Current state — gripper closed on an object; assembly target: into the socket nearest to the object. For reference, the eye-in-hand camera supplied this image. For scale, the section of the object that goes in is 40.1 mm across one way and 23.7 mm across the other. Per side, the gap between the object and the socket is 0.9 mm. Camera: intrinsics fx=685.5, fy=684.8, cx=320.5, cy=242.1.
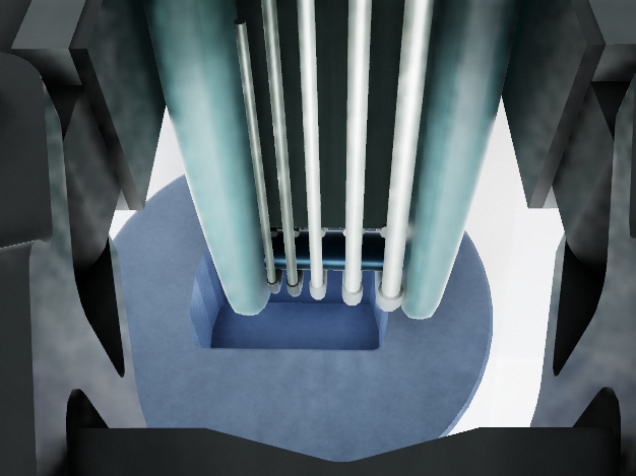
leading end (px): (334, 292)
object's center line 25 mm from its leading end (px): (334, 192)
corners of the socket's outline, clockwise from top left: (199, 244), (385, 246), (389, 350), (184, 348)
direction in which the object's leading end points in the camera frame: [0.02, 0.67, 0.74]
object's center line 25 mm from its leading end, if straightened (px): (335, 211)
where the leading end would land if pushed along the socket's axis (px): (333, 337)

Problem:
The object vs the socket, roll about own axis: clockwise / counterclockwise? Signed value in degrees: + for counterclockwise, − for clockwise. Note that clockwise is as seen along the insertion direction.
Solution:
-1

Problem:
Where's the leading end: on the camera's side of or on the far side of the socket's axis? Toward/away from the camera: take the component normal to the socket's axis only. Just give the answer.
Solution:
camera's side

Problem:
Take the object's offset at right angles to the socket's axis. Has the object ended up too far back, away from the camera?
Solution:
No

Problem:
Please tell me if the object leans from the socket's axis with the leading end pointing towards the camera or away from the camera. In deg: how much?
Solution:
9 degrees towards

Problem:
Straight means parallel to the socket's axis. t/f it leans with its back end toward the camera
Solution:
false
